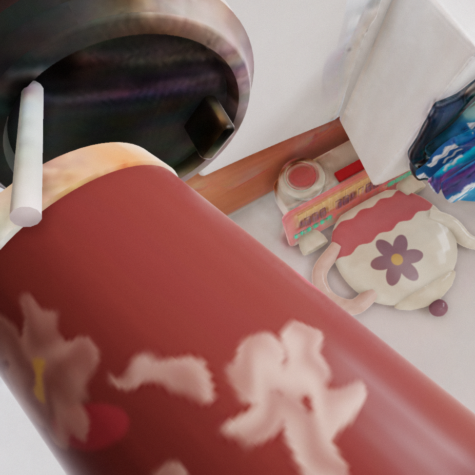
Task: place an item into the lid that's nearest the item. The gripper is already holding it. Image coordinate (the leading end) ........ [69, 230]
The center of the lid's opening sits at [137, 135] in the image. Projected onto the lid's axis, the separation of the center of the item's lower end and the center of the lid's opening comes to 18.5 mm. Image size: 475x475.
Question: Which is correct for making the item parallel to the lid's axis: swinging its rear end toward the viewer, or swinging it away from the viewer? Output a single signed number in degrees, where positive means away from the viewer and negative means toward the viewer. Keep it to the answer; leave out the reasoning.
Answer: -1
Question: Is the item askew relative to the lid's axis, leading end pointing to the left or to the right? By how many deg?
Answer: 19 deg left
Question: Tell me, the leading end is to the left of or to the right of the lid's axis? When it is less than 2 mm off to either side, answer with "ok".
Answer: Left
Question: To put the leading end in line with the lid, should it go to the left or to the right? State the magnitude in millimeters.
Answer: 28.3 mm right
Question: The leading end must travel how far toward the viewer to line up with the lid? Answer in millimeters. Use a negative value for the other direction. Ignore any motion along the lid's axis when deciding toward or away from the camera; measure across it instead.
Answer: 7.8
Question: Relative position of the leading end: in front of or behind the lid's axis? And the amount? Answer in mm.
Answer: 7.8 mm behind
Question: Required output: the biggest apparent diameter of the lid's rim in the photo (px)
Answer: 243
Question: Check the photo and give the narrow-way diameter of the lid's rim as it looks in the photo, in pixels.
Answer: 155
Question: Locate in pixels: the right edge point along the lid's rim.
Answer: [238, 103]
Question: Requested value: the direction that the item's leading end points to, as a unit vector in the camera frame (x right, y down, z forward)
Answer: [-0.73, -0.65, 0.21]
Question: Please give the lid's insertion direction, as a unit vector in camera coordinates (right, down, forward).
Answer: [-0.48, -0.81, 0.34]
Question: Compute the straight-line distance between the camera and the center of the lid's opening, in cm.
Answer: 12.8 cm
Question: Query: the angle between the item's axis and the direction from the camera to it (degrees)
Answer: 61
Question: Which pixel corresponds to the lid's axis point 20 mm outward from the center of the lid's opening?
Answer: [162, 185]
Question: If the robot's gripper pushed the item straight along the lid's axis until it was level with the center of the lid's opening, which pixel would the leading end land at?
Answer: [51, 180]
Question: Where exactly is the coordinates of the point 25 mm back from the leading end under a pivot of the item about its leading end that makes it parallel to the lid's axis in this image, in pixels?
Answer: [98, 307]
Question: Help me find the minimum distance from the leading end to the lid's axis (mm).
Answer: 29.4
